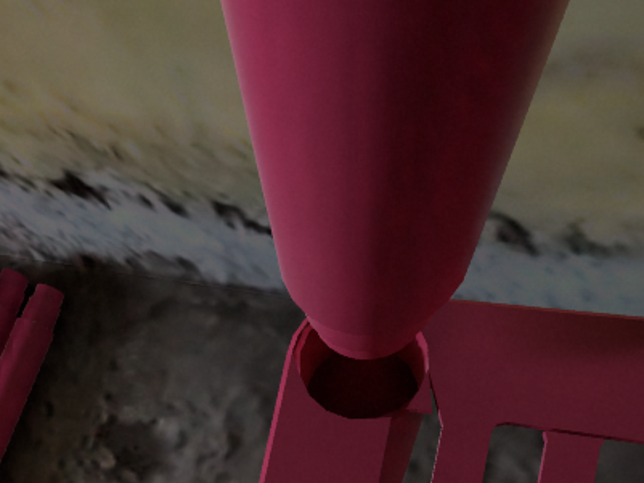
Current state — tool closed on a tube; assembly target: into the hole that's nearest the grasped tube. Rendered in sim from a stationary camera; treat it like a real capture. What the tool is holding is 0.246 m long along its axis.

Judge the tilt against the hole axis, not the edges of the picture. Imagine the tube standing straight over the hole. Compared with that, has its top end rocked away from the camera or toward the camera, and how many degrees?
Toward the camera, 4 degrees.

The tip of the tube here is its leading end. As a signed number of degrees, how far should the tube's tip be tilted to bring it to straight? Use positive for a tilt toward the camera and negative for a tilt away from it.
+4°

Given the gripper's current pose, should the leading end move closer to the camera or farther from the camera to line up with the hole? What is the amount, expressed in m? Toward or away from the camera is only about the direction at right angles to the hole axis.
0.006 m closer

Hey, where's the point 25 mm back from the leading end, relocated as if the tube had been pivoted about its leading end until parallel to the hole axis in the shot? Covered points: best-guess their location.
(372, 233)

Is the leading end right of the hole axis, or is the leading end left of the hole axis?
Right

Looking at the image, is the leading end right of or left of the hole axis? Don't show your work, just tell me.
Right

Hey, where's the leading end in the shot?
(368, 306)

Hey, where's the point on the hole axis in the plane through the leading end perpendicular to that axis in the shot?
(363, 339)

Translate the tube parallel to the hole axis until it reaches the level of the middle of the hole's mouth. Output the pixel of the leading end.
(367, 329)

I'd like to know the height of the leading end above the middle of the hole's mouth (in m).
0.011

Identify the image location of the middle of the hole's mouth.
(362, 360)

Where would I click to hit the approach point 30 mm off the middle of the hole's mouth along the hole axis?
(365, 290)
